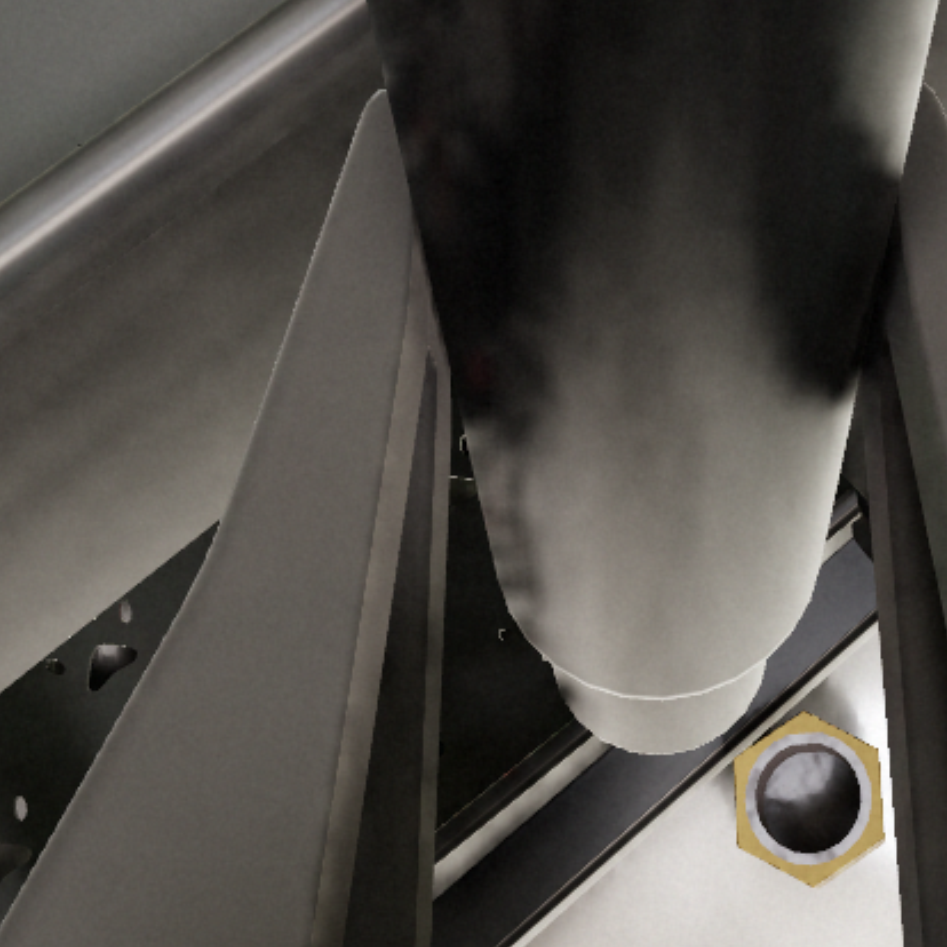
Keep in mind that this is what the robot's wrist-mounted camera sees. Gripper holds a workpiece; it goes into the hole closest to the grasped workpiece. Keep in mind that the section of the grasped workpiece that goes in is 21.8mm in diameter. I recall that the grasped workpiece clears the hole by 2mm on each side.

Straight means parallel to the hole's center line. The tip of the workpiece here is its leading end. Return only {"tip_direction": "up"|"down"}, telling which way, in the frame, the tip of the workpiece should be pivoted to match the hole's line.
{"tip_direction": "up"}
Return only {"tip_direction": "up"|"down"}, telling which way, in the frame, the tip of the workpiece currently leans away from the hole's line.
{"tip_direction": "down"}
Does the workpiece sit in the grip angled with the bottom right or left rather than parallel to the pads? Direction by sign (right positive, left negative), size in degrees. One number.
+0.3
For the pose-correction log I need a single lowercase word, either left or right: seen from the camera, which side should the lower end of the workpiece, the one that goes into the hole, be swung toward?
right
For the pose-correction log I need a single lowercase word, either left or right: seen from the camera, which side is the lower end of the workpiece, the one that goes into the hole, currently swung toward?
left
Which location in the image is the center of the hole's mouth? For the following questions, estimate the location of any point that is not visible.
(808,797)
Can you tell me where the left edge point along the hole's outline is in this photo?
(755,797)
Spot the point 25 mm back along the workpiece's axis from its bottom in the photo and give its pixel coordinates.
(659,569)
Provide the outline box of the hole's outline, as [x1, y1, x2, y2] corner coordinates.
[755, 743, 861, 853]
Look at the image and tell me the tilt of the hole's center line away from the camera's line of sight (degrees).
3.6
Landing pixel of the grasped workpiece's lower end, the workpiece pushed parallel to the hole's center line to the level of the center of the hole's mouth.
(800,797)
